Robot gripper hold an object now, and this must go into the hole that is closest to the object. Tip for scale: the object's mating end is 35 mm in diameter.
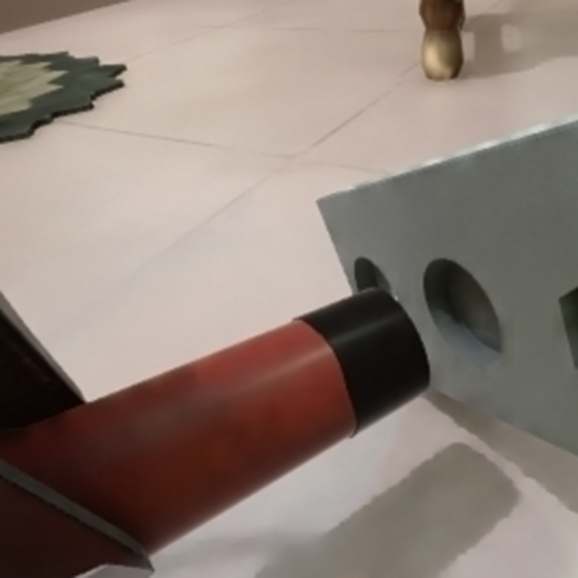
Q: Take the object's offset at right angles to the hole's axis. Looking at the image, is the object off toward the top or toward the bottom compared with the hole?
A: It's off toward the top of the image.
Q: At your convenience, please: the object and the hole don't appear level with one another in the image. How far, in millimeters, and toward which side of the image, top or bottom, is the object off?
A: Toward the top, 2 mm
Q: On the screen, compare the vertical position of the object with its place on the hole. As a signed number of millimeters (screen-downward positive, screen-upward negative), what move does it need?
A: +2 mm
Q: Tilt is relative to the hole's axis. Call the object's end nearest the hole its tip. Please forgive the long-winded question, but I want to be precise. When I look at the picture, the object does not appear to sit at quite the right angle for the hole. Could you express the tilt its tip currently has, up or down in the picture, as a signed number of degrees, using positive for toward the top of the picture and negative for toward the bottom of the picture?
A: -2°
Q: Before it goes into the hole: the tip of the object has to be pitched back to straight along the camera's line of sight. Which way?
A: Toward the lens
